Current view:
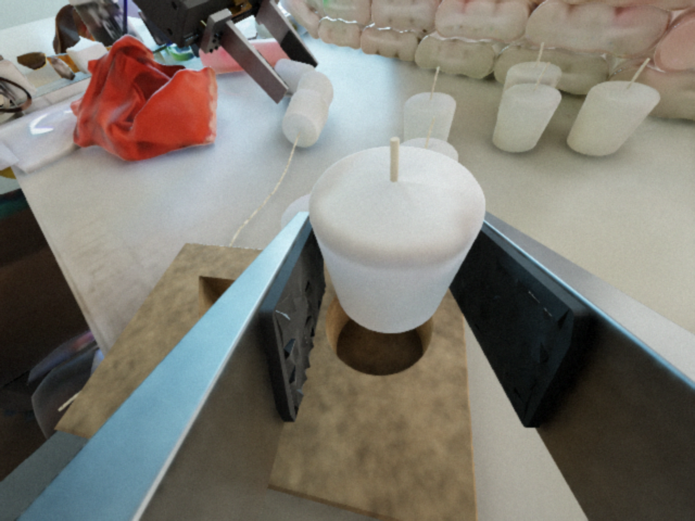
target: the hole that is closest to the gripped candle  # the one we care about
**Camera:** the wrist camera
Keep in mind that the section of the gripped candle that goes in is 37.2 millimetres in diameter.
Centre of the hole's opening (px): (377, 319)
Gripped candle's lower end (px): (387, 286)
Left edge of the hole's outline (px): (325, 318)
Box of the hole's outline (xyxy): [325, 275, 432, 375]
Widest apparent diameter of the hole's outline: 108 px
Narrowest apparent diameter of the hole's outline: 100 px
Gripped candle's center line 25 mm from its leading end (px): (390, 235)
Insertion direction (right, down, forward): [0.11, 0.60, 0.79]
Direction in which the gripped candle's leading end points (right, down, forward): [0.08, 0.61, 0.79]
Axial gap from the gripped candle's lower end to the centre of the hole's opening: 13.0 mm
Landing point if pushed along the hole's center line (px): (387, 305)

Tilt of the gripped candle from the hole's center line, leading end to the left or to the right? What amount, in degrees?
1.2° left

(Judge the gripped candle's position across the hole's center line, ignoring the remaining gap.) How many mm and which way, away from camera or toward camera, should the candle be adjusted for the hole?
5.8 mm toward the camera.

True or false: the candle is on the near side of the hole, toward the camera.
False
